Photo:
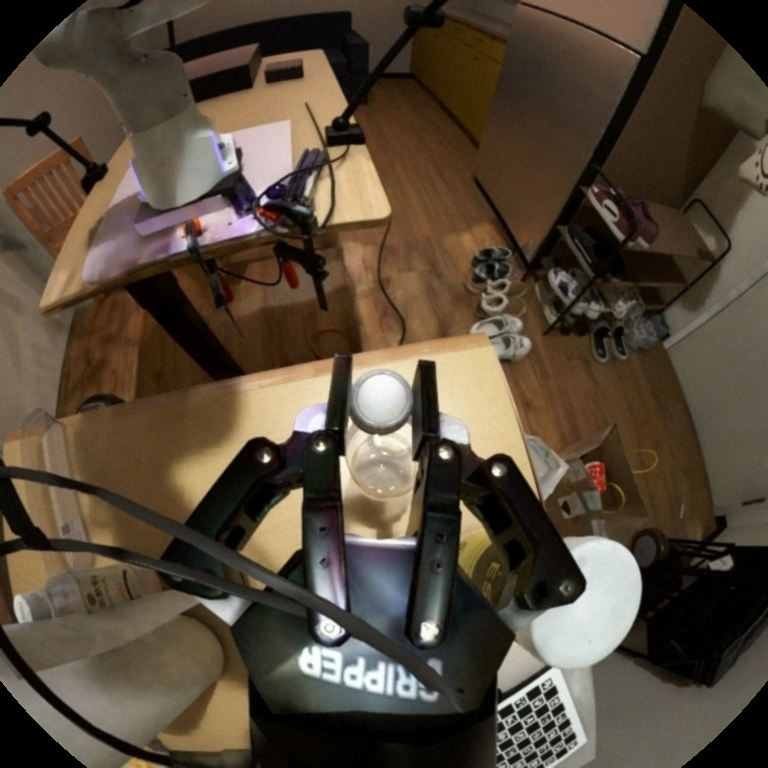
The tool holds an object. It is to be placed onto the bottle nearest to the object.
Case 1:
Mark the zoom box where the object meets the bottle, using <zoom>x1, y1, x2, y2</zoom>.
<zoom>300, 340, 450, 490</zoom>
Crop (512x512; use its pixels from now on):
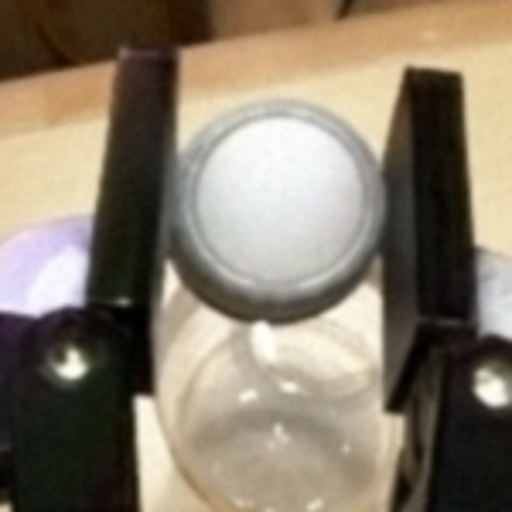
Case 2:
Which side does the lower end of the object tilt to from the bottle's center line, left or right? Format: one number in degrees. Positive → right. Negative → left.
-1
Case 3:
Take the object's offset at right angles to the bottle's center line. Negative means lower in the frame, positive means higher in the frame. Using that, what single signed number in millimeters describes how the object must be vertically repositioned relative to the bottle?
-5.4 mm
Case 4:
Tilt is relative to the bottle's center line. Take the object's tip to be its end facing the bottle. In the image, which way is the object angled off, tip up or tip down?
Tip up
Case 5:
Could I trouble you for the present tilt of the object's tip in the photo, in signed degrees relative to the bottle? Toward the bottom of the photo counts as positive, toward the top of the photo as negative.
-8°
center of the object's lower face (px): (274, 214)
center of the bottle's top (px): (328, 314)
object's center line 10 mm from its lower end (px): (278, 201)
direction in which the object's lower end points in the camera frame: [-0.07, 0.21, 0.97]
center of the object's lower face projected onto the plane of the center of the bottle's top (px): (266, 281)
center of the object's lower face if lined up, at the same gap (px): (350, 254)
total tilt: 8°
